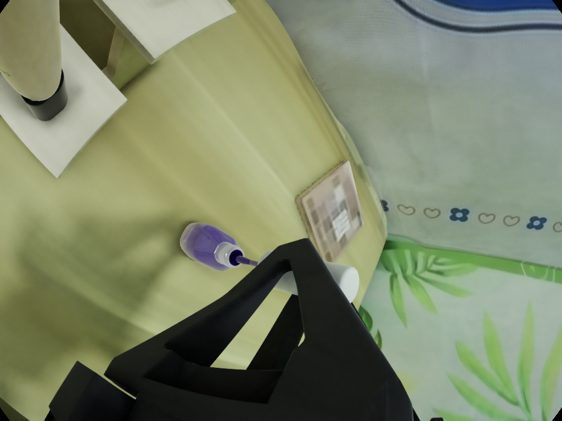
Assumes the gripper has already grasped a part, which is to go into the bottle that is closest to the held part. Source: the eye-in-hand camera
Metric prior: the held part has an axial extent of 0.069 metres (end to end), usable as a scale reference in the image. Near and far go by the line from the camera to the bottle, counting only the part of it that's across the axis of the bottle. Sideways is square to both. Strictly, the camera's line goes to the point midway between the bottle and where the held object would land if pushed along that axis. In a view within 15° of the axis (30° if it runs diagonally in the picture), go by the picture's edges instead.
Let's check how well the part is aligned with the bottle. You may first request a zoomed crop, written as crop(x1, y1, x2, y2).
crop(200, 220, 300, 320)
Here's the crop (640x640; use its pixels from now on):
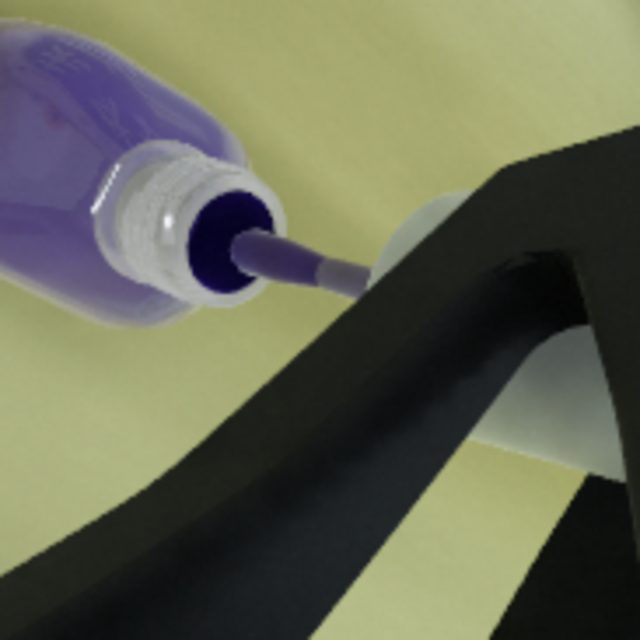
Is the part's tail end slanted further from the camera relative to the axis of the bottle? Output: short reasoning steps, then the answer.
If it were straight, the part would be seen about 37° from end-on
It's seen about 34° from end-on
Its tail end leans 37 - 34 = 3° nearer to the camera, so its leading end points further from the camera
Answer: No
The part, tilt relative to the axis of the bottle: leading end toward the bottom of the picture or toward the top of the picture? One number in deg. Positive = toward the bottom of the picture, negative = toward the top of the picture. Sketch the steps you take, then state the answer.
Leading end at (244, 249)
30 mm back along its center line: (477, 314)
If it were straight, that would be at (481, 343)
The difference has a component of 25.4 px toward the top of the picture
At about 14.08 px/mm, that's 25.4 / 14.08 = 1.8 mm
Its tail end leans asin(1.8 / 30) = 3° that way, so its leading end points toward the bottom of the picture
Answer: 3
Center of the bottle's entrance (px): (232, 242)
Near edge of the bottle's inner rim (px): (192, 226)
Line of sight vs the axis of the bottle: 36 deg
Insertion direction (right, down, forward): [-0.69, -0.07, 0.72]
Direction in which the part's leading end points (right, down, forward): [-0.68, 0.00, 0.73]
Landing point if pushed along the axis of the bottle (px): (230, 243)
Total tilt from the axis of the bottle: 4 deg
